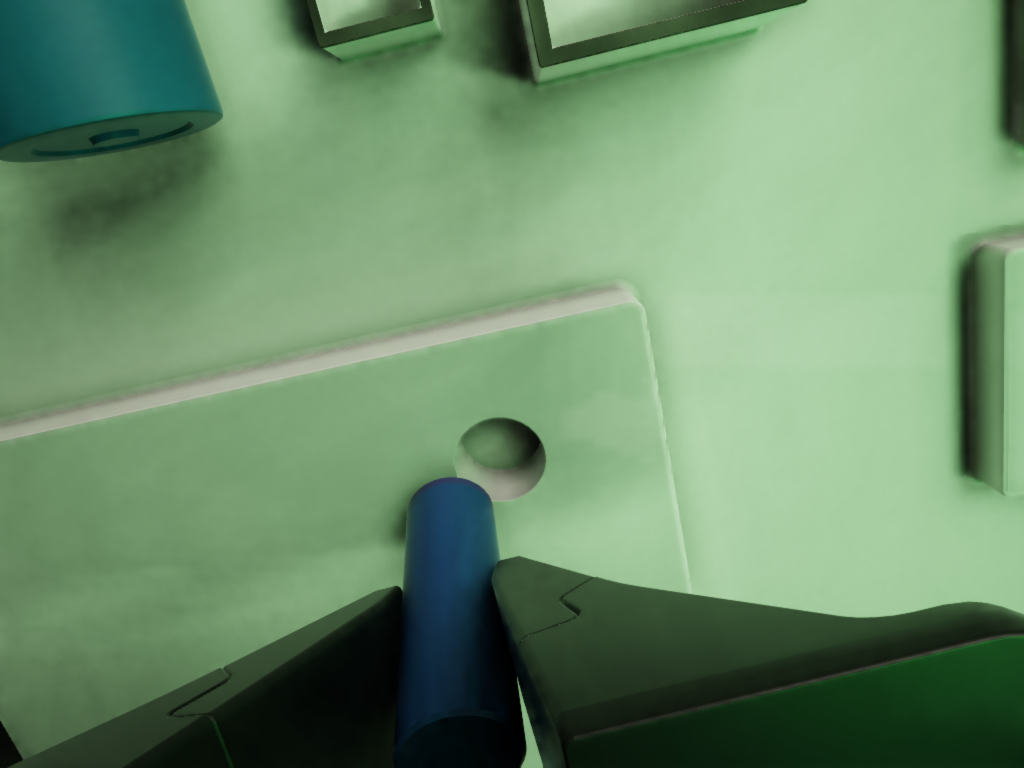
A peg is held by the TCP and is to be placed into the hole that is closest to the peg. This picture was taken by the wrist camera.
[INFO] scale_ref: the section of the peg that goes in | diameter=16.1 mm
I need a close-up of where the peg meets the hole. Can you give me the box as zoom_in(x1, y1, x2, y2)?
zoom_in(200, 318, 650, 768)
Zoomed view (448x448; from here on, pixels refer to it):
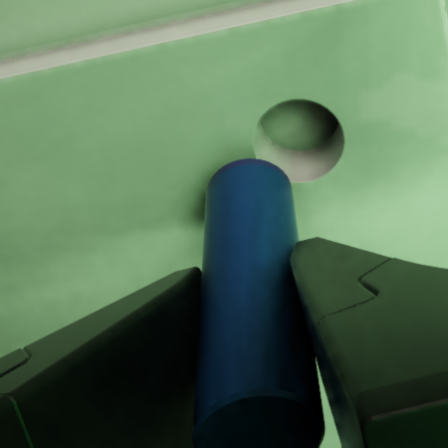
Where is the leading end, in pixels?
(249, 193)
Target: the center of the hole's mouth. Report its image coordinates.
(298, 142)
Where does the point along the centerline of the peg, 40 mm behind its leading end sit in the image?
(255, 371)
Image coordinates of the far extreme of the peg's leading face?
(245, 227)
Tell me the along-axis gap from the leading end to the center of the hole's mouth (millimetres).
2.2 mm
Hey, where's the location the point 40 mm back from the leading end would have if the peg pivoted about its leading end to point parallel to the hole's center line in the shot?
(222, 345)
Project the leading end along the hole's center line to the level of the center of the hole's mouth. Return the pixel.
(250, 187)
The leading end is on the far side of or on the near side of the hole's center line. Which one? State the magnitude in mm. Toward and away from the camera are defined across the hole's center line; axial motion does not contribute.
Far side, 10.5 mm
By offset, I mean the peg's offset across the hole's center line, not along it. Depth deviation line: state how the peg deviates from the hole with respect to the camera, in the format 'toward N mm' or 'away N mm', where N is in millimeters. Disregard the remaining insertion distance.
away 10.5 mm
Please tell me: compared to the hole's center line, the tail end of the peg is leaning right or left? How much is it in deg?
Right, 7°
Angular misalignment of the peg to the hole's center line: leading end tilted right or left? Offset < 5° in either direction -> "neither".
Left
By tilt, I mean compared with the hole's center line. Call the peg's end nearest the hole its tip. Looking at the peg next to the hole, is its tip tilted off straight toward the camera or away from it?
Its tip is tilted off toward the camera.
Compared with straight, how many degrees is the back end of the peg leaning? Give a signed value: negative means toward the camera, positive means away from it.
+6°
